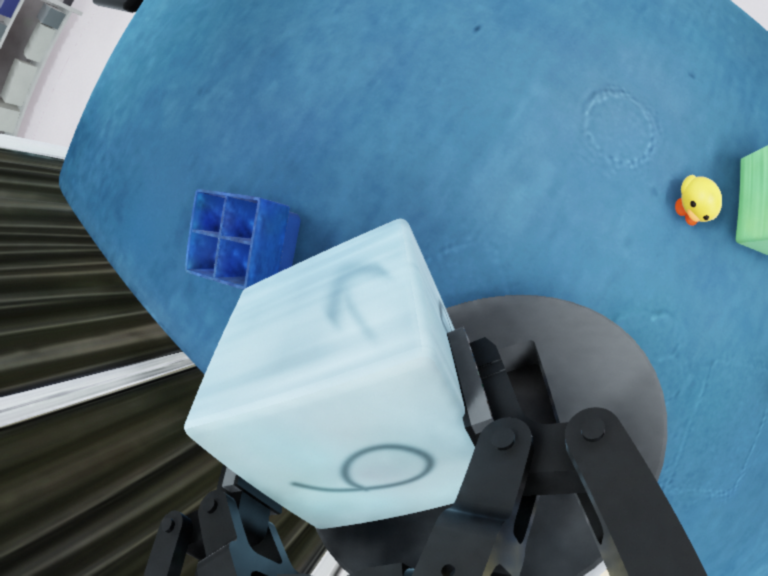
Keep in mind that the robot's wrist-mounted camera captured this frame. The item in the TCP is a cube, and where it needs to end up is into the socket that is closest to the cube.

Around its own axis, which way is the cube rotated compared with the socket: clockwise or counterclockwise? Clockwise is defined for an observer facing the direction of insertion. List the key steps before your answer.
Across its leading end, its midline runs from (324, 456) to (480, 411)
Matched to the socket, that would run from (325, 448) to (481, 419)
So it's rolled about 7° counterclockwise
So: counterclockwise
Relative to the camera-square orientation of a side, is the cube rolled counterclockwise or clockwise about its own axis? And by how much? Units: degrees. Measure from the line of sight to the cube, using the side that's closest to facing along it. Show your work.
Across its leading end, its midline runs from (324, 456) to (480, 411)
Square to the camera, that would run from (329, 484) to (464, 387)
So it's rolled about 25° clockwise
So: 25° clockwise
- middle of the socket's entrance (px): (471, 417)
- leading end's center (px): (398, 437)
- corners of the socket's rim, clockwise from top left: (397, 376), (533, 338), (572, 470), (389, 506)
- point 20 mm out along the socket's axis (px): (458, 390)
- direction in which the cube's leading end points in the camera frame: [0.40, 0.77, 0.50]
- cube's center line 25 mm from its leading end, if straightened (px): (371, 401)
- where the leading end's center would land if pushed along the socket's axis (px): (411, 455)
